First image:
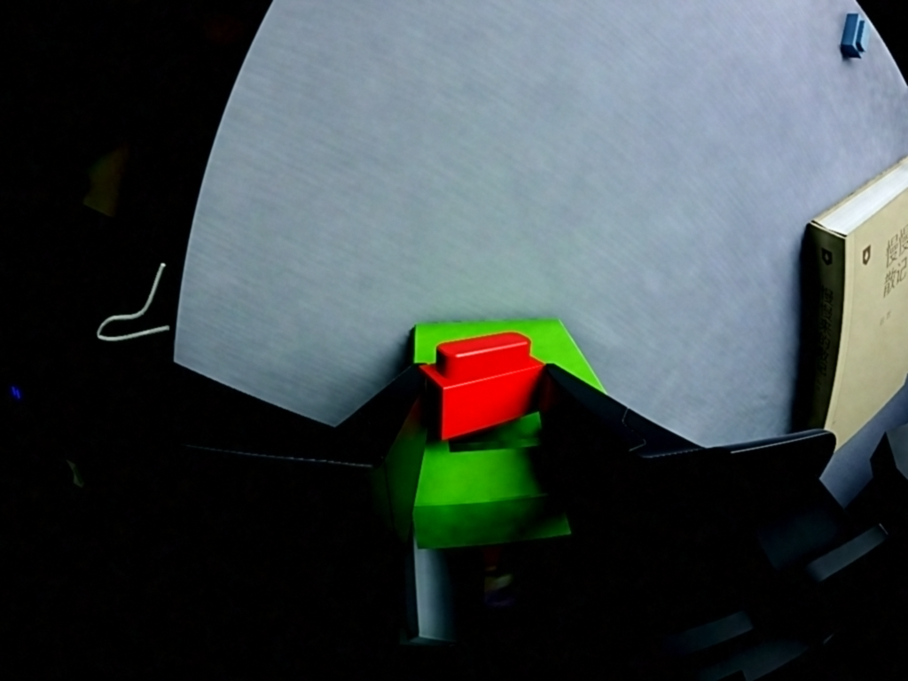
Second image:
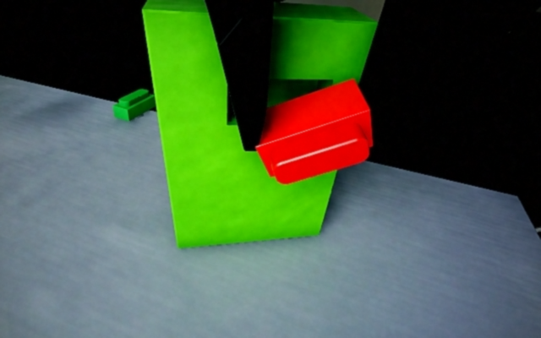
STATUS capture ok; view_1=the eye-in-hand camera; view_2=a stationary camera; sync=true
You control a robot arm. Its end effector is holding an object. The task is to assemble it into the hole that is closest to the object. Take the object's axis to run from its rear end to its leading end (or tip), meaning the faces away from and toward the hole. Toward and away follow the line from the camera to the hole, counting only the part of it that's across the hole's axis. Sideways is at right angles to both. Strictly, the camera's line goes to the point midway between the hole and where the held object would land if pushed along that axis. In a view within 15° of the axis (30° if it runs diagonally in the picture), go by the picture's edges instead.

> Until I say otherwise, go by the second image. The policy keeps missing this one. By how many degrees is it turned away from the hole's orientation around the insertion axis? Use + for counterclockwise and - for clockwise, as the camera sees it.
24°

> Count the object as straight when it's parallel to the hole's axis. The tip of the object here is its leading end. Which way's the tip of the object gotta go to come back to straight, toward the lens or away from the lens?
Away

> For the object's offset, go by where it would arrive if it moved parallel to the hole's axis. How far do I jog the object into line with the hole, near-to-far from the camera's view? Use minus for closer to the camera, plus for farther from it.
-4.8 mm

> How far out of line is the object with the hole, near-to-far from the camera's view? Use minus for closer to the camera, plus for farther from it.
+4.8 mm

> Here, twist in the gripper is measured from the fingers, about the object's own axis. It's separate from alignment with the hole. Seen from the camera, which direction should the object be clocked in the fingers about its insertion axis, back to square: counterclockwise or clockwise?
clockwise

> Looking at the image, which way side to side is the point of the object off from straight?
Right

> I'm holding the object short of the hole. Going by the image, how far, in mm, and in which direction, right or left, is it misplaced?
5.9 mm, right
